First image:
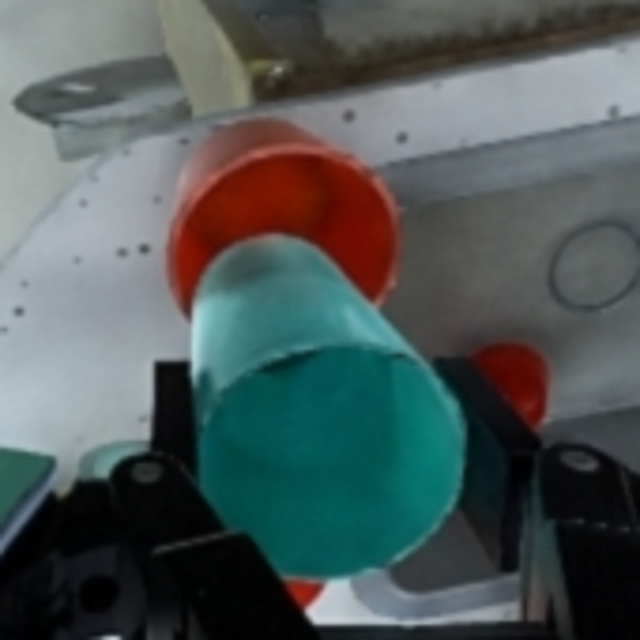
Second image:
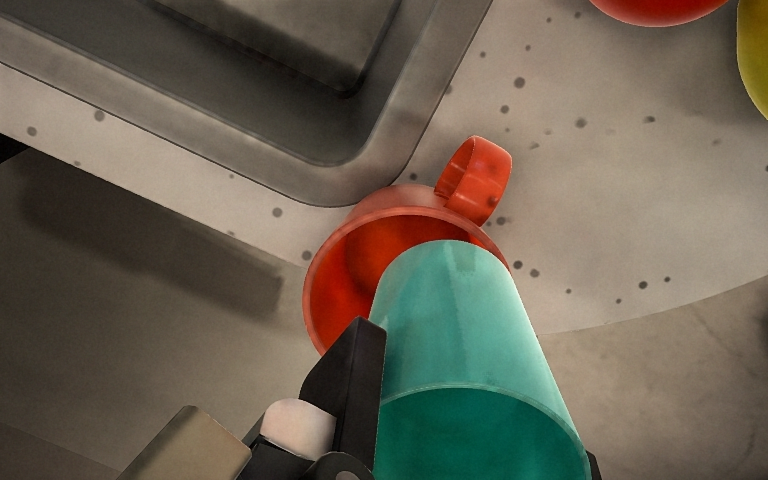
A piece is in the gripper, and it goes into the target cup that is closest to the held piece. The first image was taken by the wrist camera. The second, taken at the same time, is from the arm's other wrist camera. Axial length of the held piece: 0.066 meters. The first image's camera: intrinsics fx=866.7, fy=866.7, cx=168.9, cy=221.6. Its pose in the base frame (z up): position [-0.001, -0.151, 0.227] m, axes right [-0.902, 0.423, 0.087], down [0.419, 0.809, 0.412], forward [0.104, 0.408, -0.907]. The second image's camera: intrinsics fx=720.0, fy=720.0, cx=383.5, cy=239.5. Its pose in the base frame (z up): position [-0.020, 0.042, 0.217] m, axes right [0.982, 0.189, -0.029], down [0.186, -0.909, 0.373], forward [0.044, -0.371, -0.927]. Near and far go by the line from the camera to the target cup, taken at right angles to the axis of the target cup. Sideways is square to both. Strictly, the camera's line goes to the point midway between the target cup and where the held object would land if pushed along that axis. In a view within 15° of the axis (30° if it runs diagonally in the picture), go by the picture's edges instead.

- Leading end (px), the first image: (268, 304)
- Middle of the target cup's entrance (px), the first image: (286, 257)
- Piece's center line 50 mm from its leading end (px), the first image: (310, 417)
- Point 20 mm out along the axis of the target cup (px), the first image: (305, 298)
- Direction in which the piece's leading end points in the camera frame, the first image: [-0.05, -0.33, 0.94]
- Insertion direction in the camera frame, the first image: [-0.09, -0.41, 0.91]
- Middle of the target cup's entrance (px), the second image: (408, 308)
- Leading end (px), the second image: (445, 300)
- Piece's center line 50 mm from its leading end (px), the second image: (452, 431)
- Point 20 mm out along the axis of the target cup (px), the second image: (408, 345)
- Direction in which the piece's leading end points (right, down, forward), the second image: [0.05, -0.46, 0.89]
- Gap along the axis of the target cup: 5.1 mm
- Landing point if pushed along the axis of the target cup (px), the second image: (444, 291)
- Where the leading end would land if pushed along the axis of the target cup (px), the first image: (264, 294)

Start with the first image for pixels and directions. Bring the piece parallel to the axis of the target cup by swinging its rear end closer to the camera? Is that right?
No

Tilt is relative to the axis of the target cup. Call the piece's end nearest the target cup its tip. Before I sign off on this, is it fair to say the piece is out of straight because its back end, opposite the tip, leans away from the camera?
No

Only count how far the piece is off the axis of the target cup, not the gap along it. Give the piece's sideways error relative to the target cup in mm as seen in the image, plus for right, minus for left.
-8.3 mm

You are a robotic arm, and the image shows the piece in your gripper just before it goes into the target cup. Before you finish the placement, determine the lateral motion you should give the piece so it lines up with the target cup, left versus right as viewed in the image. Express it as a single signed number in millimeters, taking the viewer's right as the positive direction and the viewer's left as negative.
+8.3 mm

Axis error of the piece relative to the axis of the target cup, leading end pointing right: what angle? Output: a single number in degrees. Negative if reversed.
0

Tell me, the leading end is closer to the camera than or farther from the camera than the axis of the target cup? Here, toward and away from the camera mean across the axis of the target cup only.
Farther
